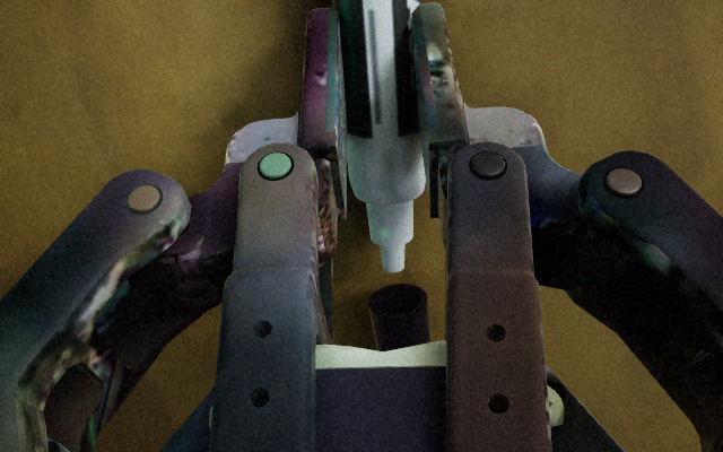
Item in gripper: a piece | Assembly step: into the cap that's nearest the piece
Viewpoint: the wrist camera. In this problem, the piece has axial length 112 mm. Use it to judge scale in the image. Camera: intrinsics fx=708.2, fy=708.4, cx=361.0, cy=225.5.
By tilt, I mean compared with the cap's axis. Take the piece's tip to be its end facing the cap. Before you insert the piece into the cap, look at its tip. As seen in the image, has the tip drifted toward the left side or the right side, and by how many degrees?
The left side, 4 degrees
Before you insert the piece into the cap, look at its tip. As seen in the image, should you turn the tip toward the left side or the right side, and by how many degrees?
The right side, 4 degrees
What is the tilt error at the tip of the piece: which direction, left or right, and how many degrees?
Left, 4°
